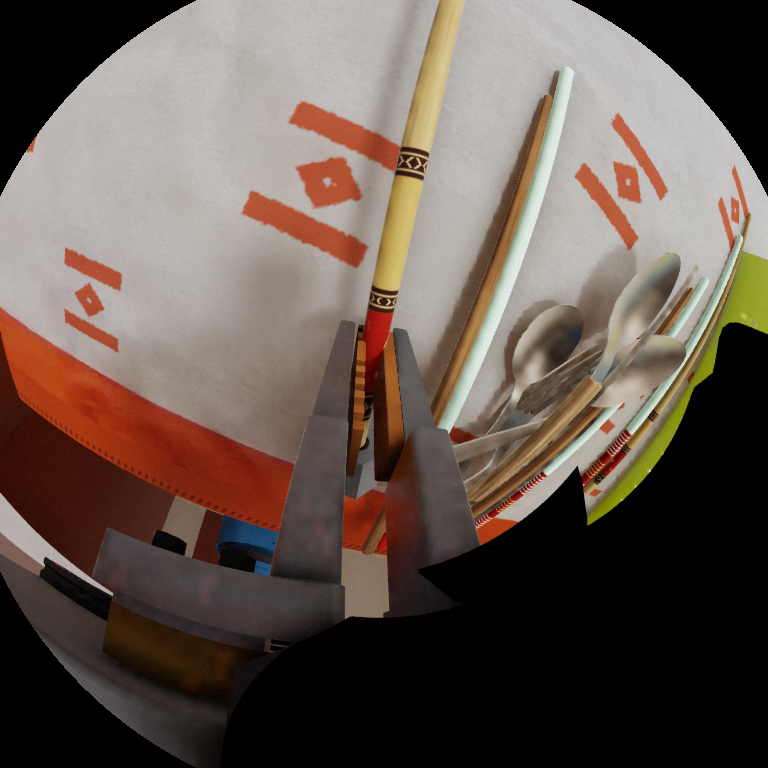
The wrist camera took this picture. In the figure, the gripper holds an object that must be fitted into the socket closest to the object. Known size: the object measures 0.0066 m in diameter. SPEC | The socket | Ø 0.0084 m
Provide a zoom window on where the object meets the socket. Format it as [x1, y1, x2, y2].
[310, 400, 410, 500]
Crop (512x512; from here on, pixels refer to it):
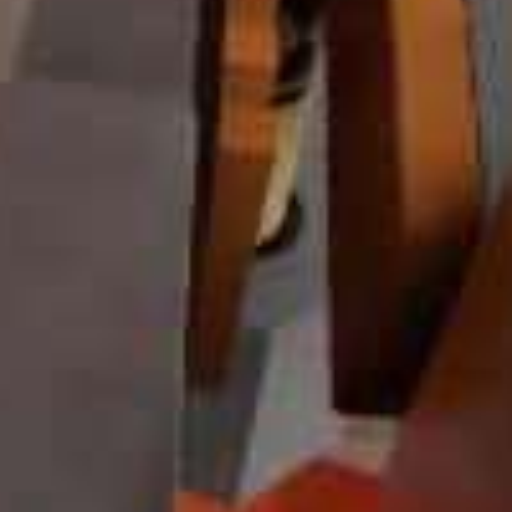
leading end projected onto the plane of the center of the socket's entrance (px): (225, 241)
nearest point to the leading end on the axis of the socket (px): (245, 186)
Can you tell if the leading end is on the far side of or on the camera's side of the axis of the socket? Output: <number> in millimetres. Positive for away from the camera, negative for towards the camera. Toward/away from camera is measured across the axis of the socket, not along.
-2.8
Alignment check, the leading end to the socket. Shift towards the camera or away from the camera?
away
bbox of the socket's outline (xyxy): [177, 166, 304, 260]
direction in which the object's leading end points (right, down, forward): [-0.19, 0.81, 0.56]
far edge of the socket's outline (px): (248, 167)
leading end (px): (229, 216)
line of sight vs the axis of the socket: 43°
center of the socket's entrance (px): (241, 212)
